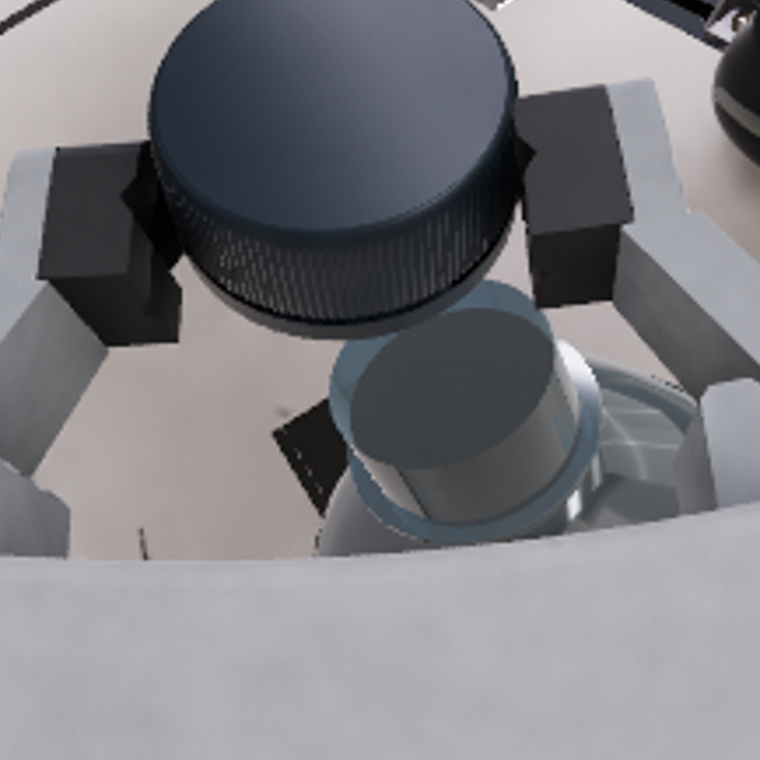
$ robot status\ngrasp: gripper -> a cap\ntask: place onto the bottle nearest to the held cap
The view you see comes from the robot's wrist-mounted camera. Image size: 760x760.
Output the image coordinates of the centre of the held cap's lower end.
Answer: (345,190)

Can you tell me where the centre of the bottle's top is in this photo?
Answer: (439,367)

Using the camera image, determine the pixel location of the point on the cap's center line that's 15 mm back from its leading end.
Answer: (332,106)

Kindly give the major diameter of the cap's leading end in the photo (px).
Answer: 342 px

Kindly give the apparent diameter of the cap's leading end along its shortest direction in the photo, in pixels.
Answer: 274 px

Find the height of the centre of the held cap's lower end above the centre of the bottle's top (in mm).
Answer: 38.6 mm

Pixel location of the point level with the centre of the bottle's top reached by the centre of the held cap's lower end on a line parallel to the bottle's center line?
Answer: (444,376)

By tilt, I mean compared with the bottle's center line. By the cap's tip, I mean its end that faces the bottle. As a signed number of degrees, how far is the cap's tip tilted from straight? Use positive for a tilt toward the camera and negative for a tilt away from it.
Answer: -15°

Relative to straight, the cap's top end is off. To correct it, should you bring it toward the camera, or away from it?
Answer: away

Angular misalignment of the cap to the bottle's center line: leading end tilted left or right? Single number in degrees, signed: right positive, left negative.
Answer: -11

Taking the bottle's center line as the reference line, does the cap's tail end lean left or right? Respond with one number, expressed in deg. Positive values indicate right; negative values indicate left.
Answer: 11

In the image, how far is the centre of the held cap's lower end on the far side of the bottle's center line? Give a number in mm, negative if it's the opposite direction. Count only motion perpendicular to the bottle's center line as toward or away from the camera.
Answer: -1.8

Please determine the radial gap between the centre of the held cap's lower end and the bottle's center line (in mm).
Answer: 1.8 mm
